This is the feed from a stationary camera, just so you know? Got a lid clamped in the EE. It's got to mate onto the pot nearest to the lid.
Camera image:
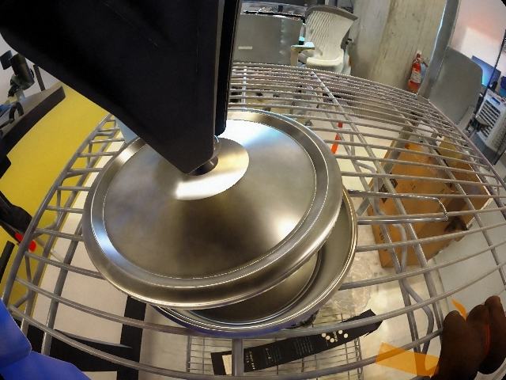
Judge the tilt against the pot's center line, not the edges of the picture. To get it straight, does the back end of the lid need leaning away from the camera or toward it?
Toward the camera
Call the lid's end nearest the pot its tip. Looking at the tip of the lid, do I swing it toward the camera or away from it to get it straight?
Away
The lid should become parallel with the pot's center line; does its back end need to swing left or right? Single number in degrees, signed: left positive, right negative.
-6
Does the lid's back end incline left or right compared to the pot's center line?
left
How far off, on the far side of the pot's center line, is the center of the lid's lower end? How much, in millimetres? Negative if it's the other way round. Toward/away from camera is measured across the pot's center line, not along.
6.3
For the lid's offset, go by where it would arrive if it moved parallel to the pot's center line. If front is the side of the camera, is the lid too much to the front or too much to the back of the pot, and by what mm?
Too much to the back, 6.3 mm.
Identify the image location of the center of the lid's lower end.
(202, 172)
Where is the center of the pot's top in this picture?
(236, 199)
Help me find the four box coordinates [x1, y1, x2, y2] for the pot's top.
[115, 130, 357, 336]
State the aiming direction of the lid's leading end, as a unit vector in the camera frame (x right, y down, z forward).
[0.06, 0.70, 0.71]
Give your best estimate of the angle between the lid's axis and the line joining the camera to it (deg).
52
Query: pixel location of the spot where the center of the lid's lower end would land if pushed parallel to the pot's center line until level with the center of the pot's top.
(205, 190)
